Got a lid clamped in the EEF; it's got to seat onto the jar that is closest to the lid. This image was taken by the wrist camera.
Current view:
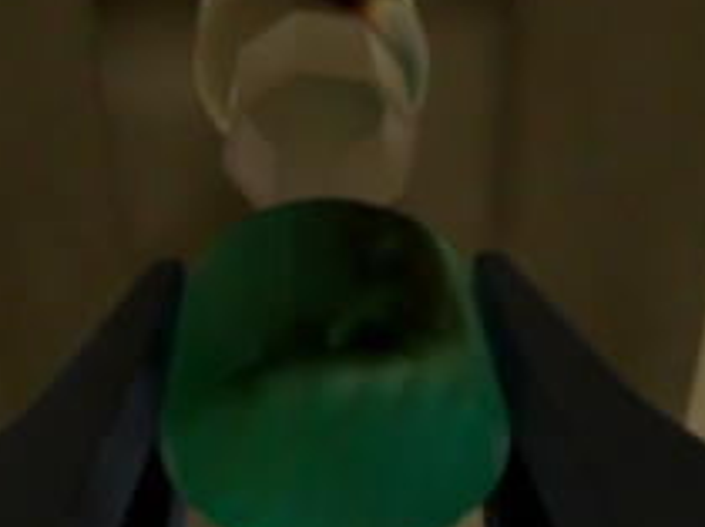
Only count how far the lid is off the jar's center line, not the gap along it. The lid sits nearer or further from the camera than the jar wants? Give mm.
Further, 3.2 mm.
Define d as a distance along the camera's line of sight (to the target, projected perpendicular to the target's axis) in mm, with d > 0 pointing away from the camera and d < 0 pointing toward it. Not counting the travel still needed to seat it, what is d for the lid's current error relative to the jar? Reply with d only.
3.2
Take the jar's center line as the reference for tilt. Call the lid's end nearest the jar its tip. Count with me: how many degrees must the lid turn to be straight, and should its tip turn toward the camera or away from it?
3 degrees, toward the camera.
